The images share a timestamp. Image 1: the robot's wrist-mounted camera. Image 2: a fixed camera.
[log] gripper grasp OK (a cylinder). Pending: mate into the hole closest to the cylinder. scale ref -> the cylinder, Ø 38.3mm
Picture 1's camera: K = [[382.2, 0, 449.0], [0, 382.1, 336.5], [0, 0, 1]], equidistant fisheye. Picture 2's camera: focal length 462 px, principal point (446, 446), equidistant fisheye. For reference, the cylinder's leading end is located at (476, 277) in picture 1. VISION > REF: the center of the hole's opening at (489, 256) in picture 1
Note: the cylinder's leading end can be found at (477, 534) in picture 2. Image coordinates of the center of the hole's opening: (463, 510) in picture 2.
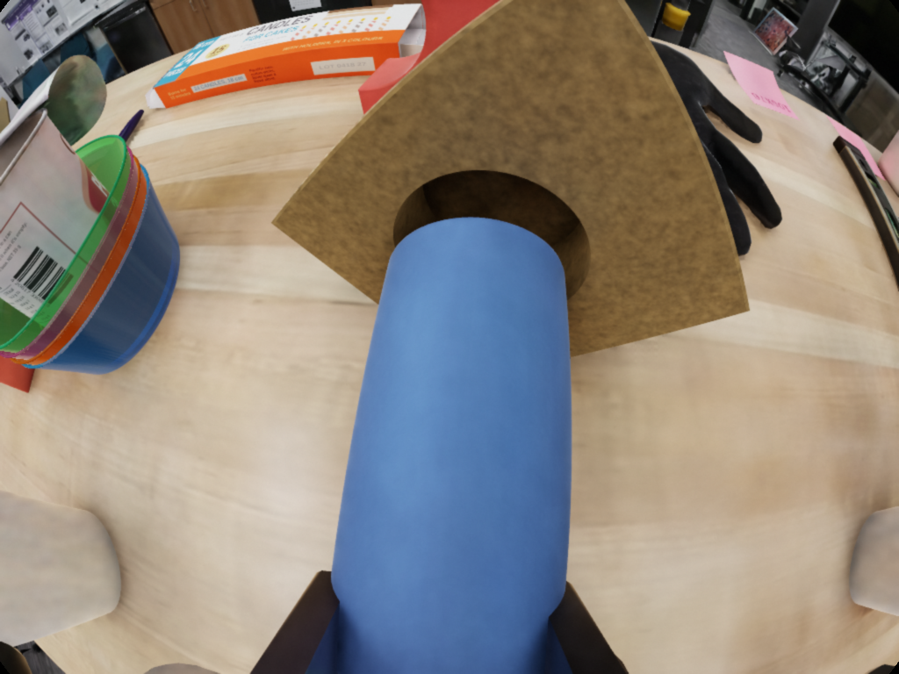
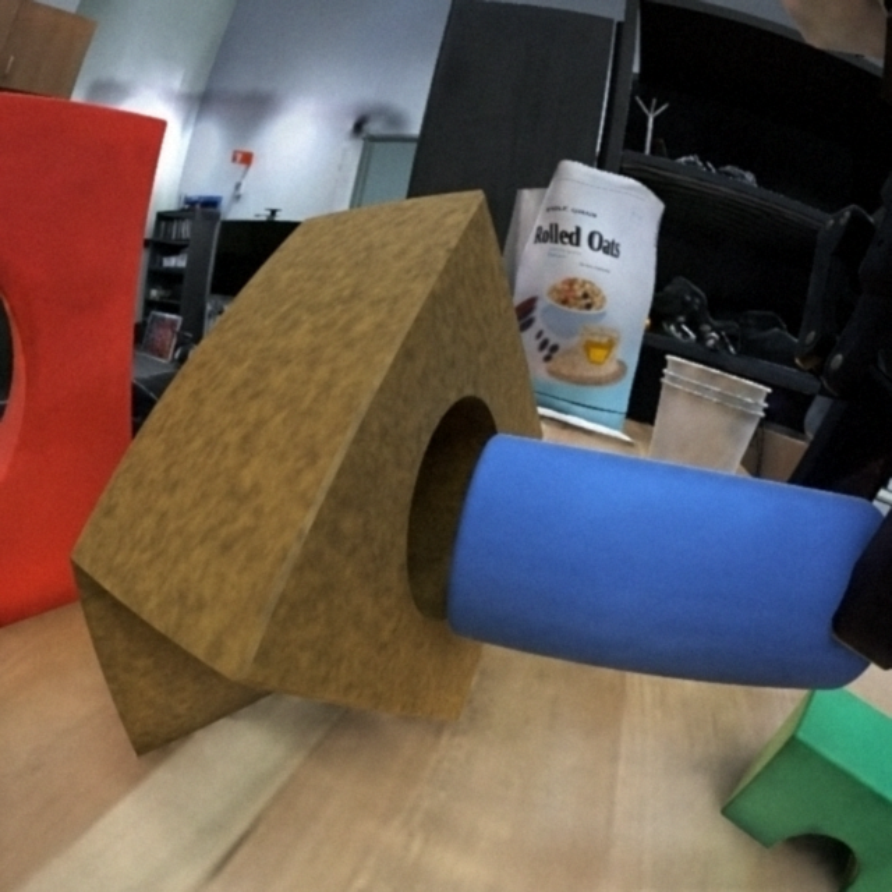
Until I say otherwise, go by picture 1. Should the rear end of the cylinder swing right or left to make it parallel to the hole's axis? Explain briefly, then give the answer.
Leading end at (476, 277)
50 mm back along its center line: (454, 521)
If it were straight, that would be at (415, 513)
The difference has a component of 40.8 px right
At about 6.11 px/mm, that's 40.8 / 6.11 = 6.7 mm
Its rear end leans asin(6.7 / 50) = 8° that way, so its leading end points left
Final answer: left
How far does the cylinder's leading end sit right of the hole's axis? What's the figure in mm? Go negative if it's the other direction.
-1.7
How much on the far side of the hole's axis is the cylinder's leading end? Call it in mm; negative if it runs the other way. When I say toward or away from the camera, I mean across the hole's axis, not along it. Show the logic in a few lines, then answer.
Picture 1: leading end at (476, 277), hole at (489, 256)
Picture 2: leading end at (477, 534), hole at (463, 510)
Let g be the gap along the axis, d the offset away from picture 1's camera, and s the offset to the right in picture 1
s ≈ -1.7 mm
In picture 1 it looks 5.2 mm out along the axis: 0.71 g + 0.71 d + 0.01 s = 5.2
In picture 2 it looks 3.9 mm across the axis (down is positive): 0.95 d - 0.32 s = 3.9
Solving: g = 3.8 mm, d = 3.5 mm
Final answer: 3.5
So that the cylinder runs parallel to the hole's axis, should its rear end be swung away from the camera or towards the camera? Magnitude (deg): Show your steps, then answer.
If it were straight, the cylinder would be seen about 48° from end-on
It's seen about 53° from end-on
Its rear end leans 53 - 48 = 5° away from the camera, so its leading end points towards the camera
Final answer: towards, 5 deg
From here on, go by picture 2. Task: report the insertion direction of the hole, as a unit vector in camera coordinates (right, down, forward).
[-0.91, -0.11, 0.41]
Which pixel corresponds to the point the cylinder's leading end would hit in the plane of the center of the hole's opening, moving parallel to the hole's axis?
(458, 531)
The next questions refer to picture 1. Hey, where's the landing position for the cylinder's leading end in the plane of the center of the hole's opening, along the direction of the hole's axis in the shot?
(479, 265)
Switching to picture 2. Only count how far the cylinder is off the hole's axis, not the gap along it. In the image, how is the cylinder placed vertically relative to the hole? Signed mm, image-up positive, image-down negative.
-4.0 mm
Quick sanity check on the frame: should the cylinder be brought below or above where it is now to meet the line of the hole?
Above
